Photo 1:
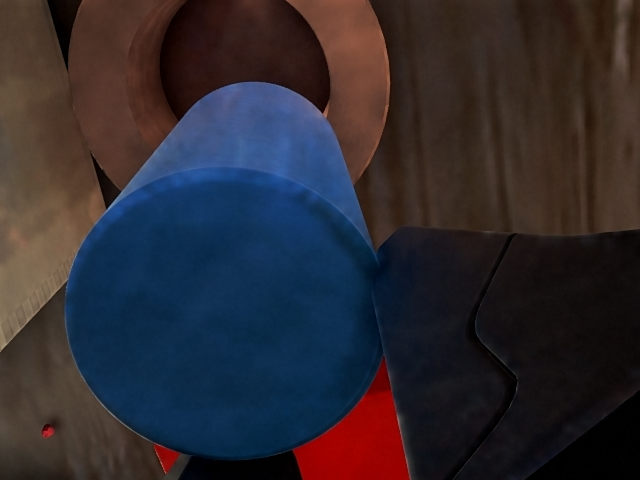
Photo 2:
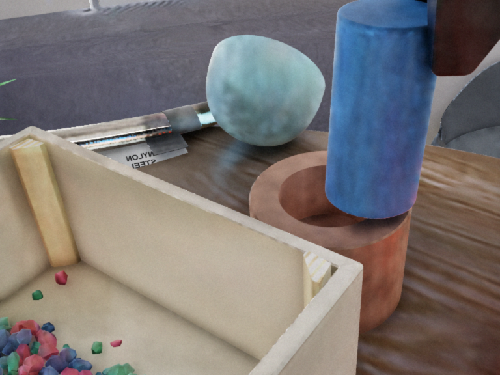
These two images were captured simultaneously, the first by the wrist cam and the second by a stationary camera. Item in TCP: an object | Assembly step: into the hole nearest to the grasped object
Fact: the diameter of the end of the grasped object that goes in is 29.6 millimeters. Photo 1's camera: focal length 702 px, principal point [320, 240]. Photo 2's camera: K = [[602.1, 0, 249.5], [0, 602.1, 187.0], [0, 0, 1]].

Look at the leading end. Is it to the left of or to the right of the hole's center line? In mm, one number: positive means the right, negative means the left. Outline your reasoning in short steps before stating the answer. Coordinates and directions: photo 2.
Leading end at [369, 193], hole at [329, 194]
Gap along the axis ≈ 3.9 mm
Pushed straight in, it lands at [369, 202]
Its miss has a component of 40.1 px to the right
Scale that way ≈ 3.01 px/mm
Offset = 40.1 / 3.01 = 13.3 mm
=> 13.3
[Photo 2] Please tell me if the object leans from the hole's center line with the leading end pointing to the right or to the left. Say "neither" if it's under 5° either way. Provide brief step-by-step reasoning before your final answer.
Leading end at [369, 193]
50 mm back along its center line: [386, 46]
If it were straight, that would be at [380, 51]
The difference has a component of 6.4 px to the right
At about 3.63 px/mm, that's 6.4 / 3.63 = 1.8 mm
Its tail end leans asin(1.8 / 50) = 2° that way, so its leading end points to the left
=> neither
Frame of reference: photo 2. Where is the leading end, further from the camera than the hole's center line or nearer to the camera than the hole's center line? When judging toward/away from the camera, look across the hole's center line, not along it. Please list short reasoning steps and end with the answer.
Photo 2: leading end at [369, 193], hole at [329, 194]
Photo 1: leading end at [255, 168], hole at [227, 88]
Let g be the gap along the axis, d the offset away from photo 2's camera, and s the offset to the right in photo 2
s ≈ 13.3 mm
In photo 2 it looks 0.4 mm out along the axis: 0.8 g + 0.6 d - 0.02 s = 0.4
In photo 1 it looks 5.3 mm out along the axis: 0.22 g - 0.97 d + 0.06 s = 5.3
Solving: g = 3.7 mm, d = -3.8 mm
=> Nearer
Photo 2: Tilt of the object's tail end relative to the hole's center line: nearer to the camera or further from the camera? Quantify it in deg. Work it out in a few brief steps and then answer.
If it were straight, the object would be seen about 53° from end-on
It's seen about 57° from end-on
Its tail end leans 57 - 53 = 4° further from the camera, so its leading end points nearer to the camera
=> 4° further
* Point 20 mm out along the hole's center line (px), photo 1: [205, 108]
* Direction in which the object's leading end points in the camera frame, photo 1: [-0.04, -0.33, 0.94]
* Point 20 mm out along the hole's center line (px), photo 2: [330, 144]
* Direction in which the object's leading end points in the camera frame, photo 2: [0.01, 0.84, 0.54]
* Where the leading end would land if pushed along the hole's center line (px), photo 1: [258, 163]
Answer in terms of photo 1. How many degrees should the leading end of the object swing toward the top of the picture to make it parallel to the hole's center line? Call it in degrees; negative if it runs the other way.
1
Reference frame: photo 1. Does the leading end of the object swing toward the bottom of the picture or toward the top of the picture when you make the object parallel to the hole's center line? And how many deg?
1° up
